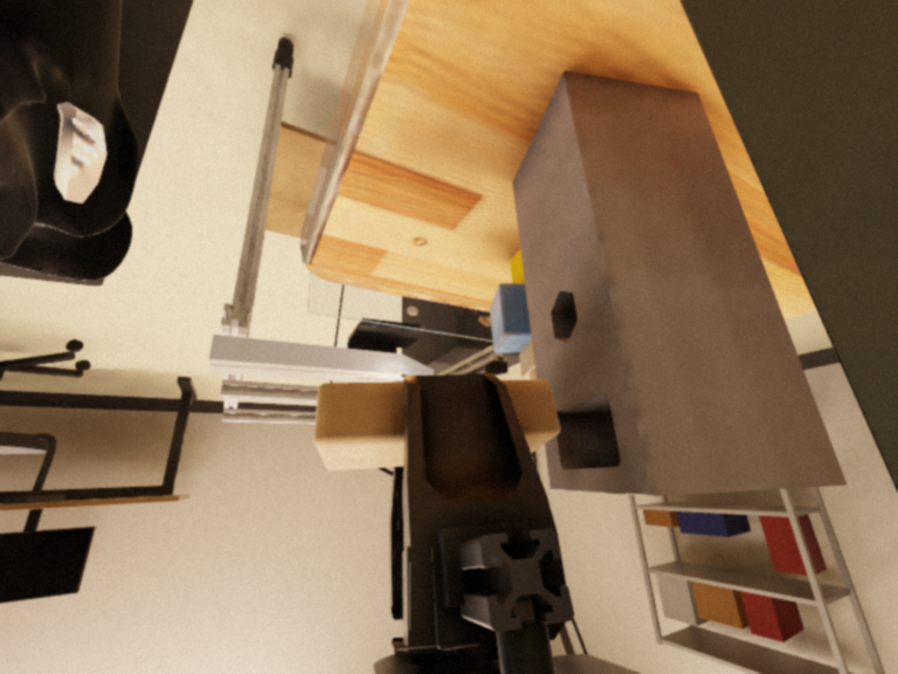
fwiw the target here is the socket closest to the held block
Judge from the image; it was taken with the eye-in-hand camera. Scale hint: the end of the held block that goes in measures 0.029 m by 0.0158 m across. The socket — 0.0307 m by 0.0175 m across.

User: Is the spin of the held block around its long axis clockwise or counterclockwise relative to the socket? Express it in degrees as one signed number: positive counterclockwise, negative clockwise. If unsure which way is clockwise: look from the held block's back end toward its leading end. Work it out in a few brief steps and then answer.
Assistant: Across its leading end, its midline runs from (532, 397) to (543, 447)
Matched to the socket, that would run from (533, 395) to (541, 448)
So it's rolled about 11° counterclockwise
Answer: 11
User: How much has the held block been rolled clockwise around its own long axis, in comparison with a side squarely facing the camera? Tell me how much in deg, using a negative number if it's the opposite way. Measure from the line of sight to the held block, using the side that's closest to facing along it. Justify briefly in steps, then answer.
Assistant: Across its leading end, its midline runs from (532, 397) to (543, 447)
Square to the camera, that would run from (535, 395) to (539, 448)
So it's rolled about 18° counterclockwise
Answer: -18
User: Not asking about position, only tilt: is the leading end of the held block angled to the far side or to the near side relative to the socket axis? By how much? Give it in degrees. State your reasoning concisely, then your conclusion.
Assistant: If it were straight, the held block would be seen about 66° from end-on
It's seen about 66° from end-on
Its back end leans 66 - 66 = 0°
Answer: 0°
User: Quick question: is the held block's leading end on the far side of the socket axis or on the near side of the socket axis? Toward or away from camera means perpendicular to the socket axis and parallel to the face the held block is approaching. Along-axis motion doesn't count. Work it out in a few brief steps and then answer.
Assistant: Leading end at (537, 421), socket at (582, 435)
Gap along the axis ≈ 8.9 mm
Pushed straight in, it lands at (564, 421)
Its miss has a component of 15.8 px to the far side
Scale that way ≈ 1.72 px/mm
Offset = 15.8 / 1.72 = 9.2 mm
Answer: Far side
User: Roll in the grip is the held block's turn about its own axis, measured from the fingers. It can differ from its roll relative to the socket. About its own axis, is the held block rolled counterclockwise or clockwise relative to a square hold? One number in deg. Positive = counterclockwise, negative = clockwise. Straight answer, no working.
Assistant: -1
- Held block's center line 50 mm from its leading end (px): (366, 427)
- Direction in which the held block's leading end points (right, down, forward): [0.98, 0.01, 0.19]
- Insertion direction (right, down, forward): [0.98, 0.03, 0.18]
